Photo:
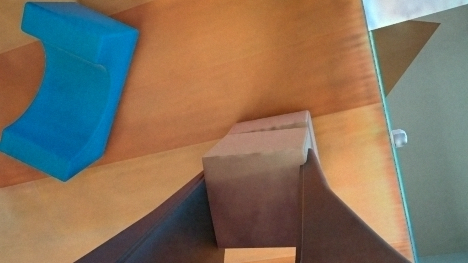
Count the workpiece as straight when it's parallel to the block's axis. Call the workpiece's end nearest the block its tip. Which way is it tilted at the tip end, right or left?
right
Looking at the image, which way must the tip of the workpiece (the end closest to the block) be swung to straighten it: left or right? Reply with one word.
left
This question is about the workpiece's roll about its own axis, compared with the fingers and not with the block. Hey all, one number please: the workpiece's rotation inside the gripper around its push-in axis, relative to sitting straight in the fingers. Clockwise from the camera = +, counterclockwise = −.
5°
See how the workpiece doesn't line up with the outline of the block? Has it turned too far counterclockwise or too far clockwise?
clockwise
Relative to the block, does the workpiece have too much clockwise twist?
Yes.
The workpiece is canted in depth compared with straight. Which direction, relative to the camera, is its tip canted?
Away from the camera
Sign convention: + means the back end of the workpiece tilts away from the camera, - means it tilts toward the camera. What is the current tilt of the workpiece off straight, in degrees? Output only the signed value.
-5
